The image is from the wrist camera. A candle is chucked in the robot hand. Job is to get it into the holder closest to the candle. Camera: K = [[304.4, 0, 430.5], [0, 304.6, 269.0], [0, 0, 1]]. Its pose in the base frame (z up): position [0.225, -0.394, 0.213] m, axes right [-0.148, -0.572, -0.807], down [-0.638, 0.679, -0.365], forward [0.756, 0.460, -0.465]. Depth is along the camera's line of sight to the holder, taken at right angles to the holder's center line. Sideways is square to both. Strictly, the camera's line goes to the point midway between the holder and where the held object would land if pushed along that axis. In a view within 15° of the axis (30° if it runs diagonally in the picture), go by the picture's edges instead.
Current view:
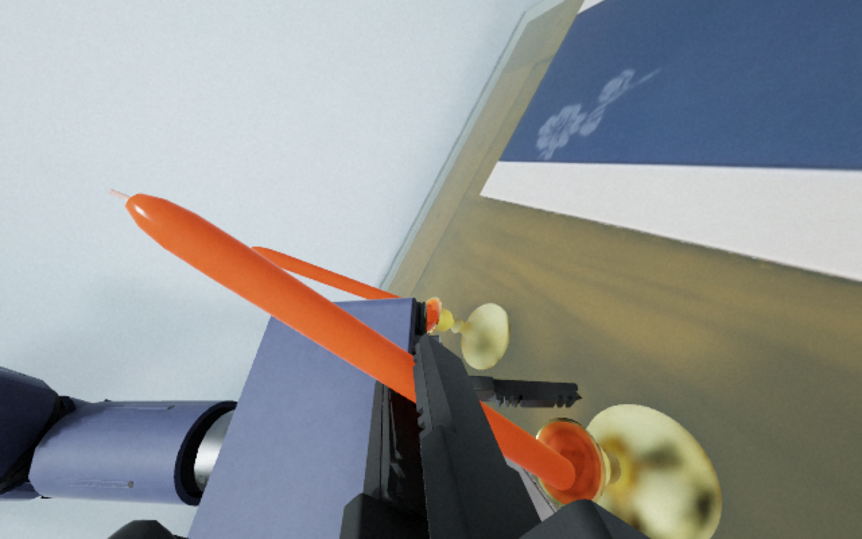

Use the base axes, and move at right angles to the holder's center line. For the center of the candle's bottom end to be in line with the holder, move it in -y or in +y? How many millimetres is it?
+y, 3.3 mm

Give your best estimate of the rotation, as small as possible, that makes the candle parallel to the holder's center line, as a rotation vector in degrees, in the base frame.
[-10, -12, 0]

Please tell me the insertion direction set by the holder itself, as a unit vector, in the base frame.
[0.00, 0.00, -1.00]

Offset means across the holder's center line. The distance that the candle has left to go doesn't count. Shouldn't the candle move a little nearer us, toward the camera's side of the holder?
No

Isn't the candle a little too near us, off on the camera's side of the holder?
Yes

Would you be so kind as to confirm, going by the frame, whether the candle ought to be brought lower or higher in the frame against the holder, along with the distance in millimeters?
Higher, 4.8 mm
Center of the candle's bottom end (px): [562, 474]
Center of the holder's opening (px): [564, 461]
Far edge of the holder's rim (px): [535, 458]
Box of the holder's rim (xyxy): [535, 422, 599, 504]
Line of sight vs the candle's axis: 33°
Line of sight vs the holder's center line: 34°
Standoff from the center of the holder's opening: 10.6 mm
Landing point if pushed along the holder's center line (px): [578, 475]
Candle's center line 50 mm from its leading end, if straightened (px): [471, 466]
